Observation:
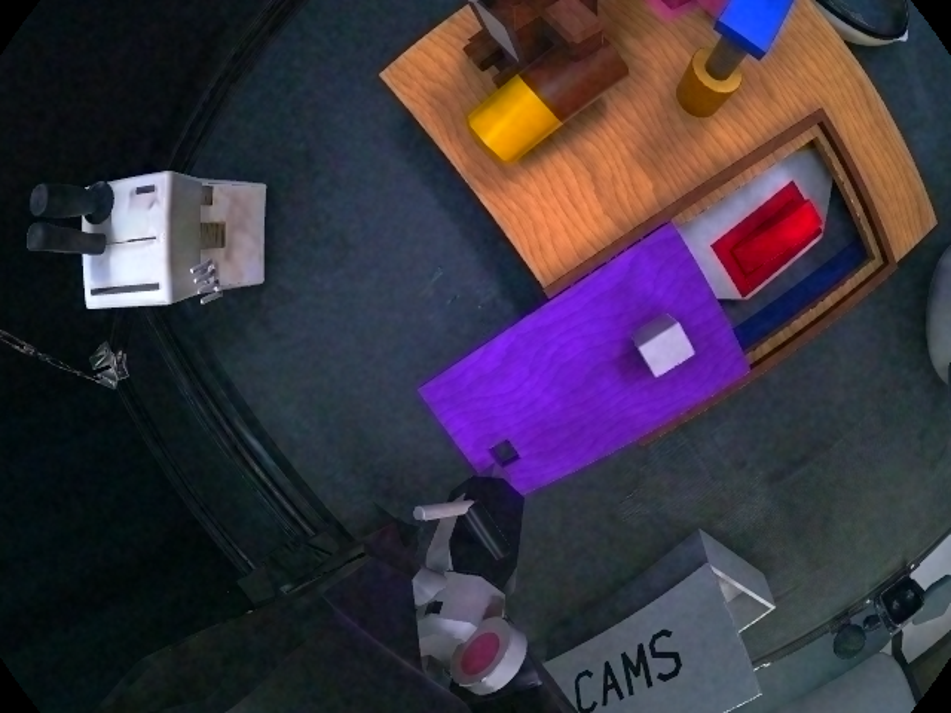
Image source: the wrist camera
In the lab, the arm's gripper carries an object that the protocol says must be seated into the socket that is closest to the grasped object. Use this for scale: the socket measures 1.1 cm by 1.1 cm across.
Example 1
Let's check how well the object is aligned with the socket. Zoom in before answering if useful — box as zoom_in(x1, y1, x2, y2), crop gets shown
zoom_in(420, 390, 600, 570)
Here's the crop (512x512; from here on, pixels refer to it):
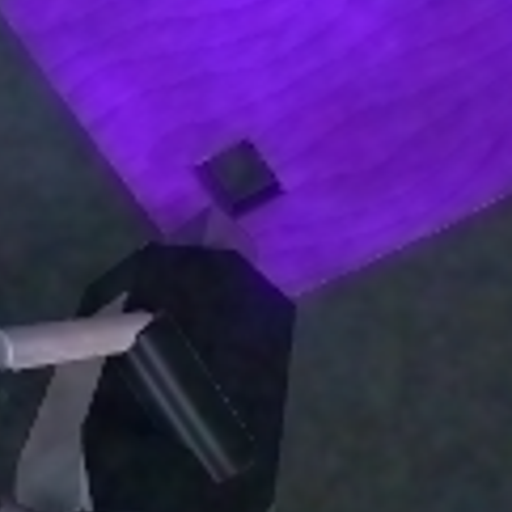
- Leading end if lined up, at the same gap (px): (200, 264)
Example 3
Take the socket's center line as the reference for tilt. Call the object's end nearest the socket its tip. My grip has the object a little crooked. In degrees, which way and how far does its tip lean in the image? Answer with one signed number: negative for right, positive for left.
6°
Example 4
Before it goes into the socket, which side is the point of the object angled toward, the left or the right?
It's angled toward the left.
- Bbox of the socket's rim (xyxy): [189, 138, 284, 220]
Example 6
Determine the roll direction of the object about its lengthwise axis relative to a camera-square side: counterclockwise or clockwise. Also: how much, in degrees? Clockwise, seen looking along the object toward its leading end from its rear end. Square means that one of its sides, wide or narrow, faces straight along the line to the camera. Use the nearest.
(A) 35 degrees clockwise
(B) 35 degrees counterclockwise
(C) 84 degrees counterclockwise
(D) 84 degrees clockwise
A
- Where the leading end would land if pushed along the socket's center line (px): (249, 148)
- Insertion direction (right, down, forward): [0.27, -0.26, 0.93]
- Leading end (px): (214, 230)
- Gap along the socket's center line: 25.8 mm
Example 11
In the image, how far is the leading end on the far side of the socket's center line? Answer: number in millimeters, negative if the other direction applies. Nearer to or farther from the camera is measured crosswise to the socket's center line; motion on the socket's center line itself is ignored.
-6.6
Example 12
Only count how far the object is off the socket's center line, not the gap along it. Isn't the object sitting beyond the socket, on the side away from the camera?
No
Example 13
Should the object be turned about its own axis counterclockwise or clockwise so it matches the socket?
Clockwise
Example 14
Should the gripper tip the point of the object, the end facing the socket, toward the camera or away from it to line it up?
Toward the camera
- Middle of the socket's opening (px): (237, 180)
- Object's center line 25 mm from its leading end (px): (189, 334)
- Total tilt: 6 degrees
